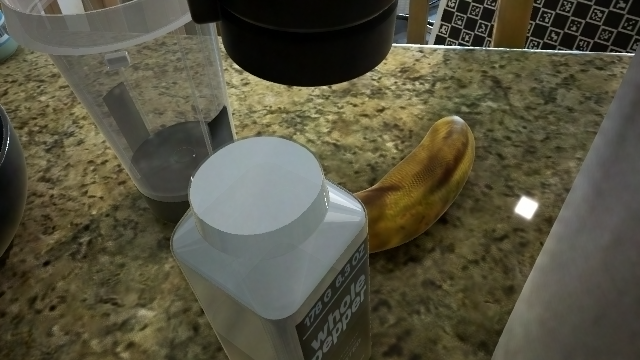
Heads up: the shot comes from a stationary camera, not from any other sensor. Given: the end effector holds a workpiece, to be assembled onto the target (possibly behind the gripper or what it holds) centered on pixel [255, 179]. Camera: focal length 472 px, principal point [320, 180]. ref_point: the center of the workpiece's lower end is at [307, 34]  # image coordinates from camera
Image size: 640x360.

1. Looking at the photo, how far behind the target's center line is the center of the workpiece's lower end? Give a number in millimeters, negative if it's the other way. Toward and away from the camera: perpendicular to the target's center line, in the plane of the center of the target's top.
15.8
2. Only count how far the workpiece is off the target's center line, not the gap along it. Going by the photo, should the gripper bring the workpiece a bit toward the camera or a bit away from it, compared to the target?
A bit toward the camera, 15.8 mm.
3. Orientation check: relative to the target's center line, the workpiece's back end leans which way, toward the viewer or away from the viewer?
Toward
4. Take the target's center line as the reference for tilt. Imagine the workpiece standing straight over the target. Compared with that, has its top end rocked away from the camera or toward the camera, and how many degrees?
Toward the camera, 4 degrees.
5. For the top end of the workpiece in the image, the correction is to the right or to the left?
left
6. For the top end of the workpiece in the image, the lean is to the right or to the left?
right
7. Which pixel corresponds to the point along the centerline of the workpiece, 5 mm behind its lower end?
[307, 17]
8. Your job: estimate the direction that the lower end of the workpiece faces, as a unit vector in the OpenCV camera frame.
[-0.01, 0.64, 0.77]
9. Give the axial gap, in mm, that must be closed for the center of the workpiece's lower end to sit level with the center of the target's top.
36.9 mm
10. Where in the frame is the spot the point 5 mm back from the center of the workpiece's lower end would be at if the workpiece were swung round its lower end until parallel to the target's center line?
[305, 17]
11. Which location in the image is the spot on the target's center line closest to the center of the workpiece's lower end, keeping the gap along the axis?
[228, 79]
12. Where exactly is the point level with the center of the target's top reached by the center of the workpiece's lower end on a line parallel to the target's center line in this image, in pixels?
[318, 133]
